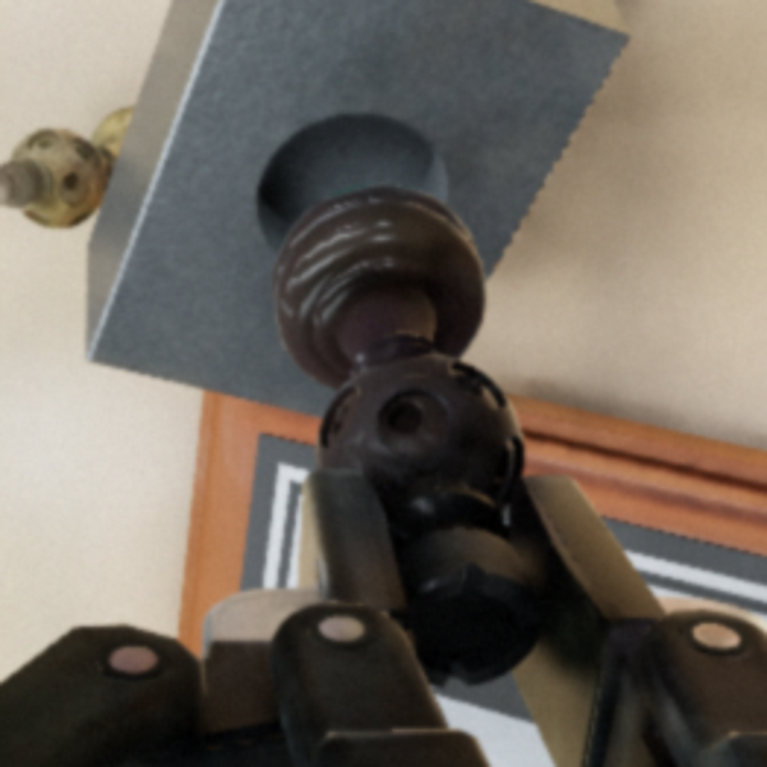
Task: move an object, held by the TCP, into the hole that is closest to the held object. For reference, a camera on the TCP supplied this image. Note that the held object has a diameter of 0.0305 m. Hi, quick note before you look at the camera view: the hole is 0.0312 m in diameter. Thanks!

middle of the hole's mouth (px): [351, 200]
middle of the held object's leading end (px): [372, 274]
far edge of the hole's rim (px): [368, 277]
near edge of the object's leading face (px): [352, 181]
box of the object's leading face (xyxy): [271, 180, 474, 360]
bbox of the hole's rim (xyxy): [256, 113, 447, 279]
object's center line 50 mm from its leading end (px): [423, 478]
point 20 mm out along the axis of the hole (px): [367, 272]
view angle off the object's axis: 30°
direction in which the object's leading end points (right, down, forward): [-0.05, -0.64, 0.76]
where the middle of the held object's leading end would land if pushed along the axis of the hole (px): [351, 176]
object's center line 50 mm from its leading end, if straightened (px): [425, 512]
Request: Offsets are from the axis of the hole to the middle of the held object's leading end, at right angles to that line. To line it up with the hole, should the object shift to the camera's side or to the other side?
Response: the other side
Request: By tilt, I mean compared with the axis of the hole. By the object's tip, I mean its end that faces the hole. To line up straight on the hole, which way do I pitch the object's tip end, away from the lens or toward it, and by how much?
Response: Toward the lens, 6°
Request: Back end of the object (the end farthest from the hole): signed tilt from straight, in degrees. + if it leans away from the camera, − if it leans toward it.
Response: -6°
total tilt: 6°
